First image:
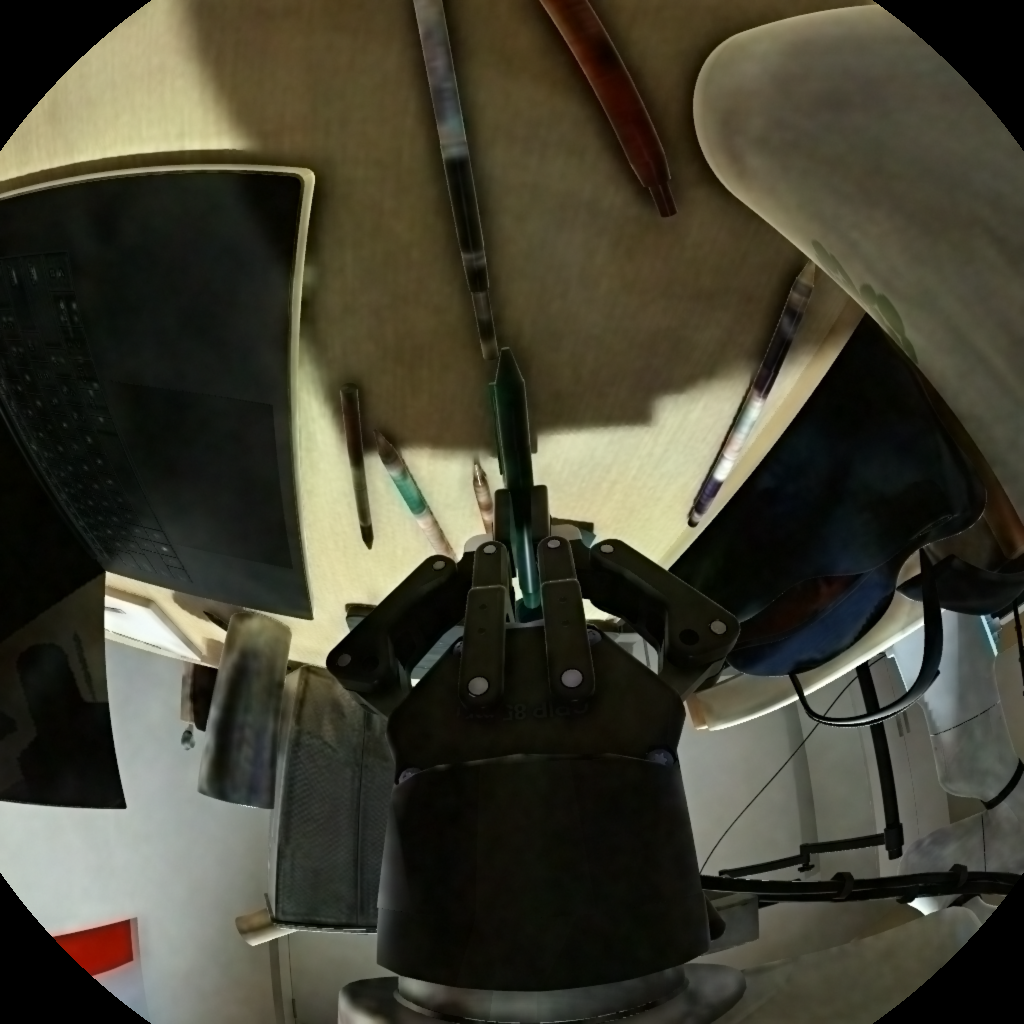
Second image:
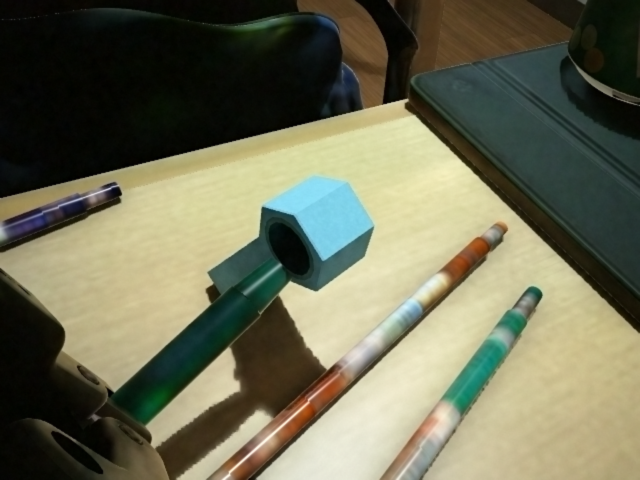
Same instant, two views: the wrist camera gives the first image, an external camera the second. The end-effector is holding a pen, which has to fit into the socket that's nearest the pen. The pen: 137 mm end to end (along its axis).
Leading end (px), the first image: (532, 602)
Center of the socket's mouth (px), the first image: (533, 614)
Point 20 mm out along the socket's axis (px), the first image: (531, 599)
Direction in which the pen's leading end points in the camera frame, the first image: [0.10, 0.81, 0.58]
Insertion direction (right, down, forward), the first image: [0.09, 0.60, 0.80]
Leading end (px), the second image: (281, 268)
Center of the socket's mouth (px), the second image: (288, 249)
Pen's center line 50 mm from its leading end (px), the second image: (143, 396)
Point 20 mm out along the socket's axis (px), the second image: (232, 285)
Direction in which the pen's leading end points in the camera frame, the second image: [0.70, -0.65, 0.29]
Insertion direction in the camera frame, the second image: [0.71, -0.47, 0.53]
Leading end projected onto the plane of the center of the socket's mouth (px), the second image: (287, 263)
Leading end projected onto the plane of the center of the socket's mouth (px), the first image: (532, 604)

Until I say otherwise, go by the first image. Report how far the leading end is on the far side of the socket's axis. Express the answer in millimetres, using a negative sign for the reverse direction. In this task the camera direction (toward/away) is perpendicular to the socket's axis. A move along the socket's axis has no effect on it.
6

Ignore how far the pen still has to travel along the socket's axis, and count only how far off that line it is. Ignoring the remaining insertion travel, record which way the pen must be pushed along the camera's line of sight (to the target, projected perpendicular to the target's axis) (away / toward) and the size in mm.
Toward, 6 mm

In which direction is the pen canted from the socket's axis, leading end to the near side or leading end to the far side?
Near side
